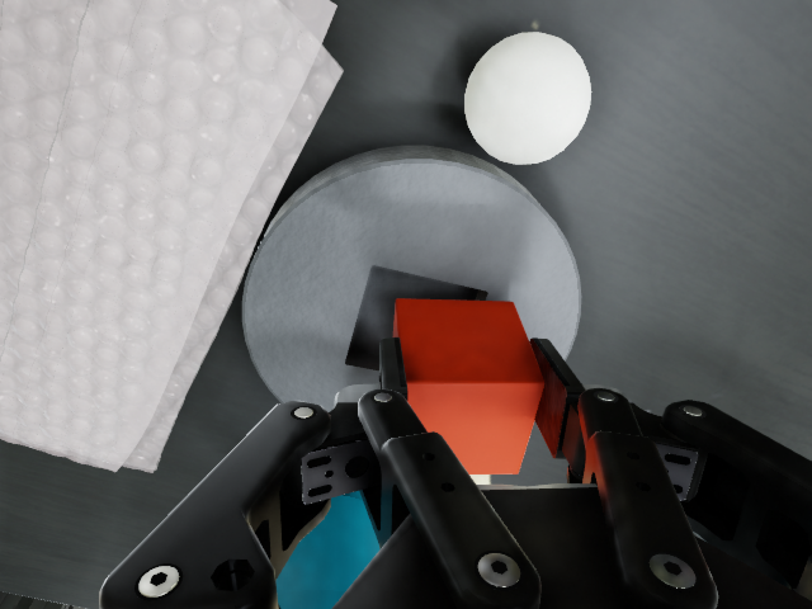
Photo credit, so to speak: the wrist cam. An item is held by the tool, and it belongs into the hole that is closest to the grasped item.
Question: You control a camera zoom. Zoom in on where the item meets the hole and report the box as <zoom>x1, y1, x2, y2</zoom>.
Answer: <zoom>320, 190, 700, 570</zoom>
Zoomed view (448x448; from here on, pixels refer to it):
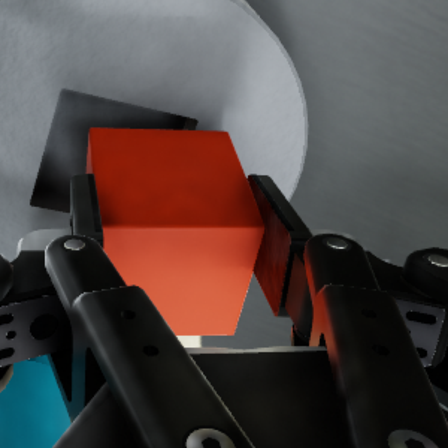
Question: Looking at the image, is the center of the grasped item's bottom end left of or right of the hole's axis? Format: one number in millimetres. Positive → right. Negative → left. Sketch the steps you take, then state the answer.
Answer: Leading end at (151, 182), hole at (111, 164)
Gap along the axis ≈ 4.6 mm
Pushed straight in, it lands at (149, 175)
Its miss has a component of 35.5 px right
Scale that way ≈ 2.99 px/mm
Offset = 35.5 / 2.99 = 11.9 mm
Answer: 11.9
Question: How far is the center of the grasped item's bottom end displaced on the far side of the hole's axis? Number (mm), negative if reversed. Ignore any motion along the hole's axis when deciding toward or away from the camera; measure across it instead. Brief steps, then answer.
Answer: Leading end at (151, 182), hole at (111, 164)
Gap along the axis ≈ 4.6 mm
Pushed straight in, it lands at (149, 175)
Its miss has a component of 17.8 px farther from the camera
Scale that way ≈ 2.51 px/mm
Offset = 17.8 / 2.51 = 7.1 mm
Answer: 7.1
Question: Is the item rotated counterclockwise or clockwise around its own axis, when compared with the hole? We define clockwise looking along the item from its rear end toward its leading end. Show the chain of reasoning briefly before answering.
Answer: Across its leading end, its midline runs from (85, 181) to (216, 184)
Matched to the hole, that would run from (87, 170) to (212, 194)
So it's rolled about 12° counterclockwise
Answer: counterclockwise
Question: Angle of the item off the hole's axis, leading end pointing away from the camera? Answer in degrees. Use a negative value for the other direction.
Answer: -6
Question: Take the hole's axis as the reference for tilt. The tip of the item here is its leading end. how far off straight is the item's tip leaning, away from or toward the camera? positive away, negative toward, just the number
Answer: -6°
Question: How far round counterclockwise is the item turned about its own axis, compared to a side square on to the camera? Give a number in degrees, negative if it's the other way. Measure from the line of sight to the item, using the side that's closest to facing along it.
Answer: -15
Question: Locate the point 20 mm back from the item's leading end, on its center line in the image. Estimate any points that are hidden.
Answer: (159, 225)
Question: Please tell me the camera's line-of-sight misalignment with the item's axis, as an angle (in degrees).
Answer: 40
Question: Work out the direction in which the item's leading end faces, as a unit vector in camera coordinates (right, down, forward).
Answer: [-0.06, -0.57, 0.82]
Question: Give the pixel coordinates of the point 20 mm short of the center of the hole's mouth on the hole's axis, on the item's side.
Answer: (116, 199)
